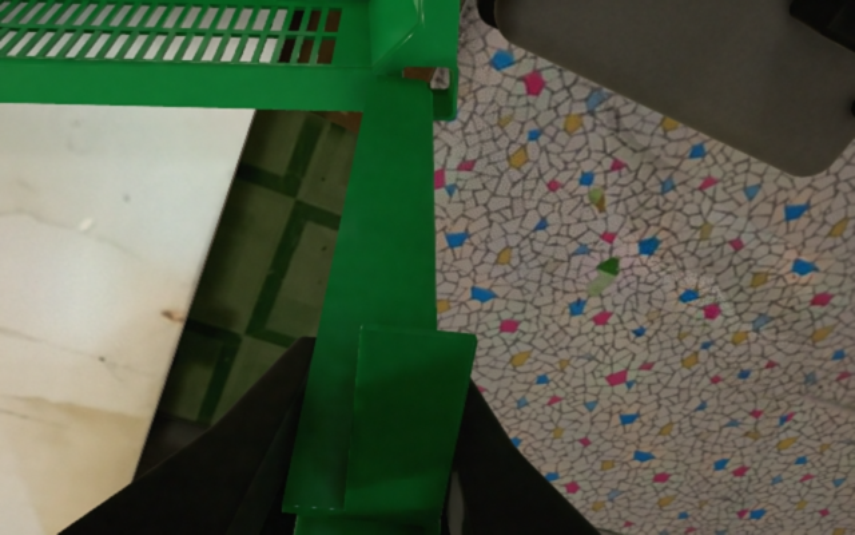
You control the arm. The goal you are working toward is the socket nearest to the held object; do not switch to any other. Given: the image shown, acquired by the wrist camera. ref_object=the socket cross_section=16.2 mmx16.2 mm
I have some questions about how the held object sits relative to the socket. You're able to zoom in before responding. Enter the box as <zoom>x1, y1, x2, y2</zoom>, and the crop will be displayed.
<zoom>290, 30, 490, 230</zoom>
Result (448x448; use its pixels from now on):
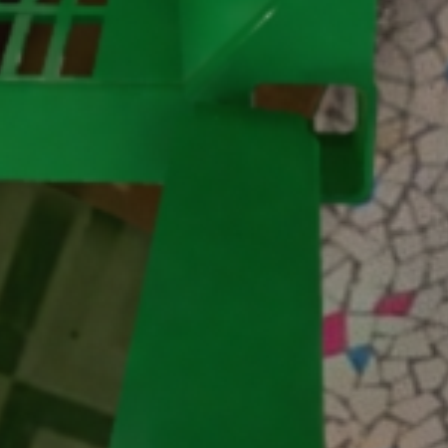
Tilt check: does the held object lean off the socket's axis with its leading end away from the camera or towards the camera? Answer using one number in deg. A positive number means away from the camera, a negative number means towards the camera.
1
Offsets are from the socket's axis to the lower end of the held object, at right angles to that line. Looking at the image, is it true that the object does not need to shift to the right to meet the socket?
No
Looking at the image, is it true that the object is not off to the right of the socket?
Yes
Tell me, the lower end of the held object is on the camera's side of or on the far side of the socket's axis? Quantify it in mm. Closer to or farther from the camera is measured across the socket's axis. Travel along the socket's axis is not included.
Far side, 2.3 mm
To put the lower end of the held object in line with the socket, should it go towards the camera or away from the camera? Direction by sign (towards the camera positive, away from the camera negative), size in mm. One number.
2.3
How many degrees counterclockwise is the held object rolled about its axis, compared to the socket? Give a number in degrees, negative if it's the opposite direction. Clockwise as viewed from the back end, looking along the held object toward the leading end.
-5
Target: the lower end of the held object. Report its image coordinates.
[246, 160]
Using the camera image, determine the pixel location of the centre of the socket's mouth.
[308, 140]
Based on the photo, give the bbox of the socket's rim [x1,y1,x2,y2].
[250, 82, 368, 196]
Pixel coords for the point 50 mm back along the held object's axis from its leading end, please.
[231, 315]
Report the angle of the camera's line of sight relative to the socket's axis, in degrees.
20 degrees
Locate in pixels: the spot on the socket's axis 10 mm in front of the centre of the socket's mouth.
[308, 166]
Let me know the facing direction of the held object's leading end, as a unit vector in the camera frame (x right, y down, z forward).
[0.00, -0.55, 0.83]
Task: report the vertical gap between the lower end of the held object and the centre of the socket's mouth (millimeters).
2.4 mm
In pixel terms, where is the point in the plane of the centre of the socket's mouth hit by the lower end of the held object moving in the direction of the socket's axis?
[246, 154]
